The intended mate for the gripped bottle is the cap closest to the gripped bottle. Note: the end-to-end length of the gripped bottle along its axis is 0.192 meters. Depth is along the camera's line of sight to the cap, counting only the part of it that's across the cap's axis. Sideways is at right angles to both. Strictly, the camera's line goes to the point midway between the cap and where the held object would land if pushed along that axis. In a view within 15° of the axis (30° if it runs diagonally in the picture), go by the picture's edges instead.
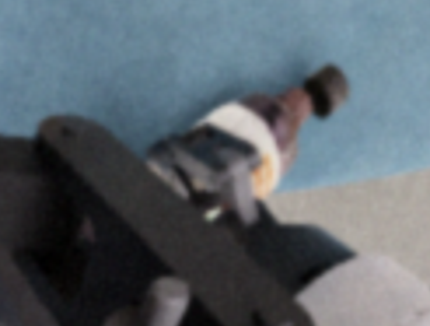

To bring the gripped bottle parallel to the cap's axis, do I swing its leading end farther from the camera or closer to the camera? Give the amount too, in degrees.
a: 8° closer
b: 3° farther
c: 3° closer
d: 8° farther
a

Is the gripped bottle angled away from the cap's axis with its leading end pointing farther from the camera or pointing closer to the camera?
Farther

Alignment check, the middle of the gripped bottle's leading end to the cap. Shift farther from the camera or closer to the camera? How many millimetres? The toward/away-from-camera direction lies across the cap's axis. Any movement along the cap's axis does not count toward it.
Unclear from this view: somewhere between 13.0 mm closer and 6.0 mm farther. I'd look again from closer, or from another side.

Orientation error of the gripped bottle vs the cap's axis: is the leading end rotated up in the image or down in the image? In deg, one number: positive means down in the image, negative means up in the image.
-5

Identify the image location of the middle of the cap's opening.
[316, 98]

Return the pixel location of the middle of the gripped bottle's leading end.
[298, 101]

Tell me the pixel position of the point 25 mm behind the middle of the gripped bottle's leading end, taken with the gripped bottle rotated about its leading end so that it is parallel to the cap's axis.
[272, 121]

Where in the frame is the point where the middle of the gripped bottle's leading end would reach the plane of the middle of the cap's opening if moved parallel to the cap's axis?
[311, 92]

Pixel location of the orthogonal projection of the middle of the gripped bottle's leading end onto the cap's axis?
[304, 107]
